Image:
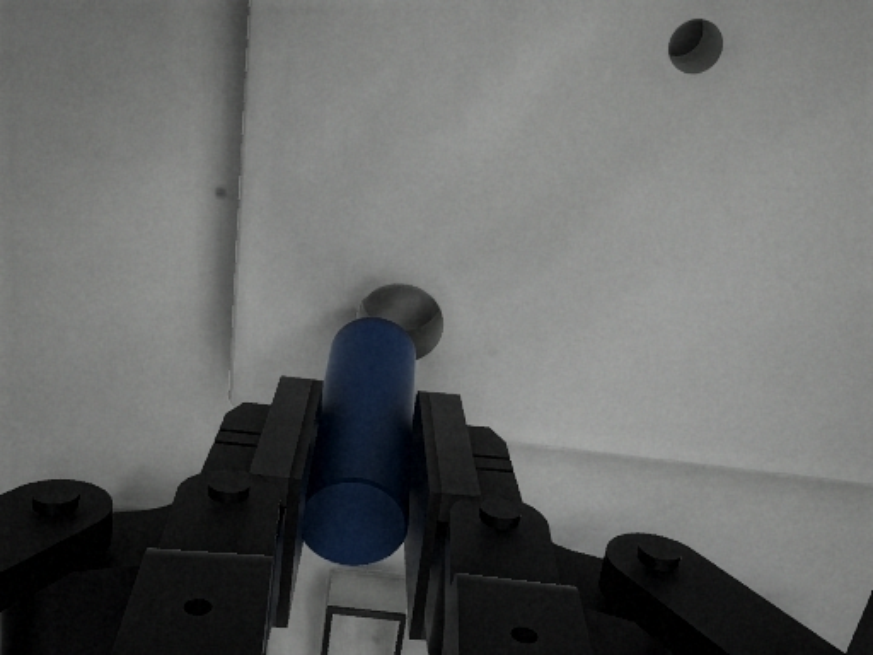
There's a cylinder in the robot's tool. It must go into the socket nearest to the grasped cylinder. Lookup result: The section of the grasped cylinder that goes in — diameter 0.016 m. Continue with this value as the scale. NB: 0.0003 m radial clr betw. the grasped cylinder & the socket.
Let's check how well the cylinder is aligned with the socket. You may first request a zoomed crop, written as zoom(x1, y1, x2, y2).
zoom(130, 190, 530, 590)
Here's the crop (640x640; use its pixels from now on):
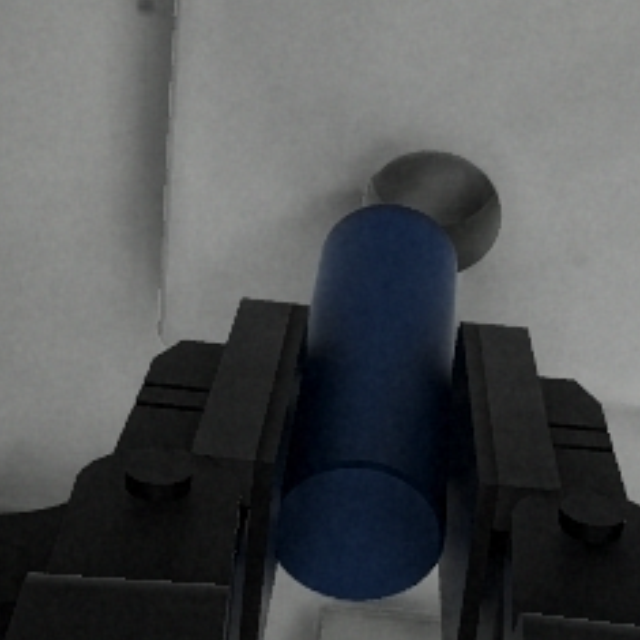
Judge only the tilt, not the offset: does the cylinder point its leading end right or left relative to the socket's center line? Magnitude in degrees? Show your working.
Leading end at (388, 262)
30 mm back along its center line: (372, 409)
If it were straight, that would be at (371, 404)
The difference has a component of 1.4 px right
At about 9.99 px/mm, that's 1.4 / 9.99 = 0.1 mm
Its tail end leans asin(0.1 / 30) = 0° that way
=> 0 deg
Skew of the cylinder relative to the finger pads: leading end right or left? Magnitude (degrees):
1 deg right
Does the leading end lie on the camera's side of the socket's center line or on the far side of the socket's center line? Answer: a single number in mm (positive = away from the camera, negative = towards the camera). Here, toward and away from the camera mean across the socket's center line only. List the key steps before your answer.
Leading end at (388, 262), socket at (431, 215)
Gap along the axis ≈ 8.4 mm
Pushed straight in, it lands at (392, 230)
Its miss has a component of 18.3 px away from the camera
Scale that way ≈ 7.37 px/mm
Offset = 18.3 / 7.37 = 2.5 mm
=> +2.5
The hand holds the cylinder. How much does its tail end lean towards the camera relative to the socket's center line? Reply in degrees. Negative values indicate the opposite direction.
-1
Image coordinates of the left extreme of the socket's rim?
(361, 208)
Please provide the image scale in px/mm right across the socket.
8.3
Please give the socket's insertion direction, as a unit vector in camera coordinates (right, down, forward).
[0.00, -0.45, 0.89]
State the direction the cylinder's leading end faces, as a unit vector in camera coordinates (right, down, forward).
[0.00, -0.47, 0.88]
